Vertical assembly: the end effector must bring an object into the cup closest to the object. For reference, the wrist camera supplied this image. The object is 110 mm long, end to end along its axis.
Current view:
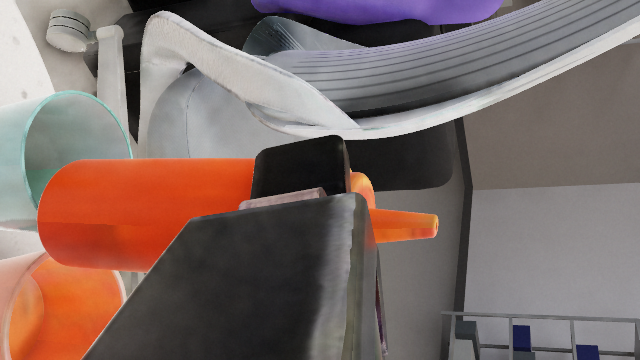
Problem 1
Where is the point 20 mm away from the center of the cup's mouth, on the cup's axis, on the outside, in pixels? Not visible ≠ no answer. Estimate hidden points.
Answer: (133, 160)

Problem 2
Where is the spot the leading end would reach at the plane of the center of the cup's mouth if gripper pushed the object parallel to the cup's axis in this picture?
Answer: (72, 212)

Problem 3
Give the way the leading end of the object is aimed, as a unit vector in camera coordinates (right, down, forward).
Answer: [-0.92, -0.08, 0.38]

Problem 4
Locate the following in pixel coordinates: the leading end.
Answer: (80, 212)

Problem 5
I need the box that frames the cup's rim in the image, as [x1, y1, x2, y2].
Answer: [23, 94, 132, 233]

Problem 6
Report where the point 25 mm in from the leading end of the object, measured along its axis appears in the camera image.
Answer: (144, 221)

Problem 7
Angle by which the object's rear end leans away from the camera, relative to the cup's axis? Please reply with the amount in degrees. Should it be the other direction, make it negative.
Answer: -1

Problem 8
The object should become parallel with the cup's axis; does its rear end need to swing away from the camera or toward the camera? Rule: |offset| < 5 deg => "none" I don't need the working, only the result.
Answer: none

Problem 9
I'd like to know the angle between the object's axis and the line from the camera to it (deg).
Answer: 45 deg

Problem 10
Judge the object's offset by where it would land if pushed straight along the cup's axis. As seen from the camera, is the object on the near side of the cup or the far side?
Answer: near

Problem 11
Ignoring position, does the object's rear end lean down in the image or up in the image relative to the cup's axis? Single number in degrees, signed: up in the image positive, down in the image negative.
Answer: -8

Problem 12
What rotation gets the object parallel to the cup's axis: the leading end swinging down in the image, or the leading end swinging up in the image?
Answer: Down

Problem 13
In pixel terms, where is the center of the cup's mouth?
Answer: (84, 164)

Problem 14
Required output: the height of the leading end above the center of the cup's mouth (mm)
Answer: 3.4 mm
